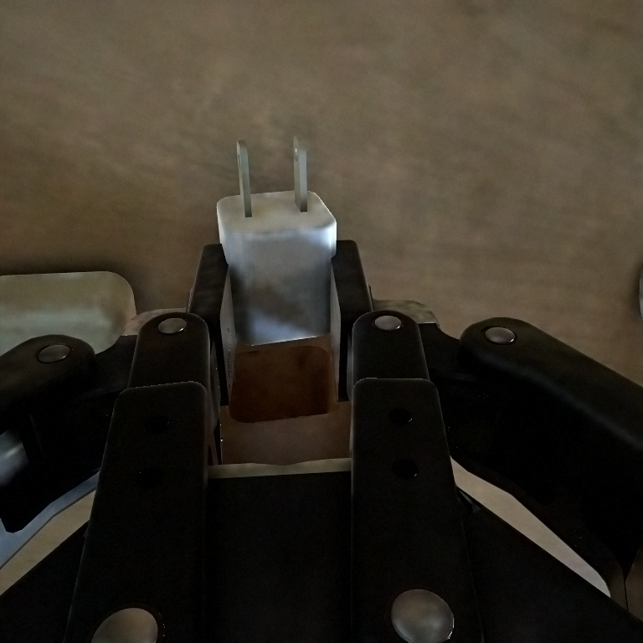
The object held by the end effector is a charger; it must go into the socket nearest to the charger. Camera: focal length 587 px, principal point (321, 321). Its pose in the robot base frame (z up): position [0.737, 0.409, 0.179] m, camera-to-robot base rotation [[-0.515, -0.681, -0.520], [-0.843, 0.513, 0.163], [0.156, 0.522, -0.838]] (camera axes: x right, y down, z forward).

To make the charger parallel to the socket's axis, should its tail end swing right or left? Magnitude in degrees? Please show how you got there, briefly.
Leading end at (279, 316)
30 mm back along its center line: (273, 202)
If it were straight, that would be at (274, 202)
The difference has a component of 0.7 px left
At about 4.42 px/mm, that's 0.7 / 4.42 = 0.2 mm
Its tail end leans asin(0.2 / 30) = 0° that way
Answer: 0 degrees
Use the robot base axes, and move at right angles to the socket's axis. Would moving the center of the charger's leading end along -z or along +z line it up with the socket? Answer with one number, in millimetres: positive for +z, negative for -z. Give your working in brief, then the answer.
Move right ≈ -0.2 mm, along [-0.52, -0.85, 0.07]
Move to the far side ≈ -2.6 mm, along [-0.04, -0.06, -1.00]
z: -0.2 × 0.07 + -2.6 × -1.0 = 2.6 mm
Answer: +2.6
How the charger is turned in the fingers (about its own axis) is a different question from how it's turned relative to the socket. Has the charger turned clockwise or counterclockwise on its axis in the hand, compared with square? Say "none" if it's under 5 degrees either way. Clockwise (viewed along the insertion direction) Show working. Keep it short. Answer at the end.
Across its leading end, its midline runs from (230, 322) to (326, 309)
Square in the fingers, that would run from (230, 317) to (328, 314)
So it's rolled about 11° counterclockwise
Answer: Counterclockwise
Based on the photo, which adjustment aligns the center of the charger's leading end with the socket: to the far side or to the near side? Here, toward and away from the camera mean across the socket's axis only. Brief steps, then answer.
Leading end at (279, 316), socket at (281, 380)
Gap along the axis ≈ 18.6 mm
Pushed straight in, it lands at (281, 374)
Its miss has a component of 5.9 px to the far side
Scale that way ≈ 2.27 px/mm
Offset = 5.9 / 2.27 = 2.6 mm
Answer: Near side
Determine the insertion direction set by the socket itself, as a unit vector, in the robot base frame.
[-0.85, 0.52, 0.00]
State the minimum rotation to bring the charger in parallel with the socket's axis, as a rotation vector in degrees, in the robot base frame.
[0, -1, 0]
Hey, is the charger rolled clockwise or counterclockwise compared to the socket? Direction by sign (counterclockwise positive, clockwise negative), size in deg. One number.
+4
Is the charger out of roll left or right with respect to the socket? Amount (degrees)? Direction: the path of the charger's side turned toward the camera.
Right, 4 degrees
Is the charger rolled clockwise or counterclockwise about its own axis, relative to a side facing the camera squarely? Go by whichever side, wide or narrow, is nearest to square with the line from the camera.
Counterclockwise
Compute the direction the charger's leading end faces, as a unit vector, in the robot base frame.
[-0.85, 0.52, 0.01]
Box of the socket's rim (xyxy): [222, 343, 348, 425]
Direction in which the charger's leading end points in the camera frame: [0.01, 0.86, 0.52]
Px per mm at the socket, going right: 3.8
